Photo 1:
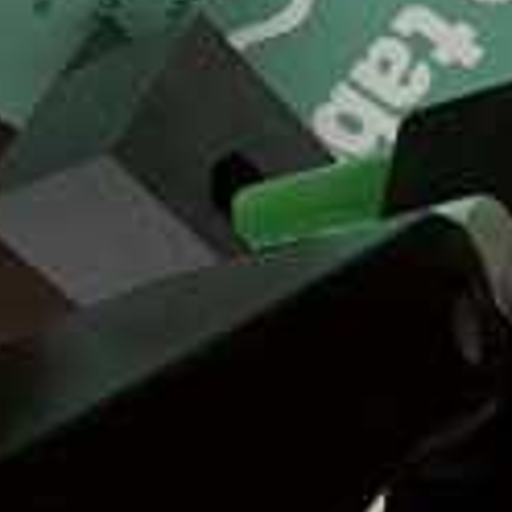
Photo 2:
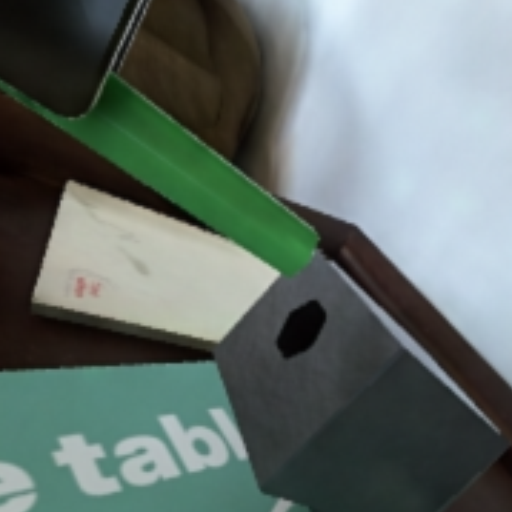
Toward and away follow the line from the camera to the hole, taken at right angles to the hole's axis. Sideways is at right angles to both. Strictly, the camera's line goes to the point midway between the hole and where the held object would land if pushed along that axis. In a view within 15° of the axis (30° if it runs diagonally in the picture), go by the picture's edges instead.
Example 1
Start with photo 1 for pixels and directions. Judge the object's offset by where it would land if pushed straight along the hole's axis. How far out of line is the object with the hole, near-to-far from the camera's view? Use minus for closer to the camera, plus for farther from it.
-10.0 mm

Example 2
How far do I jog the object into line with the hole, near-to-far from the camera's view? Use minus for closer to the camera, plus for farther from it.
+10.0 mm

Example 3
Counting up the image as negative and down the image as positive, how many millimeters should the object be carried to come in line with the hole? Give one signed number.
-4.4 mm

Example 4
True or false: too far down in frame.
True

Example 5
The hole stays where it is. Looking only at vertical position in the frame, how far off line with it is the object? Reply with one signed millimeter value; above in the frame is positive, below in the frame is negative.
-4.4 mm

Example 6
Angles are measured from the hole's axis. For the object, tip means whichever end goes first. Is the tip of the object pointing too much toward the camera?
Yes
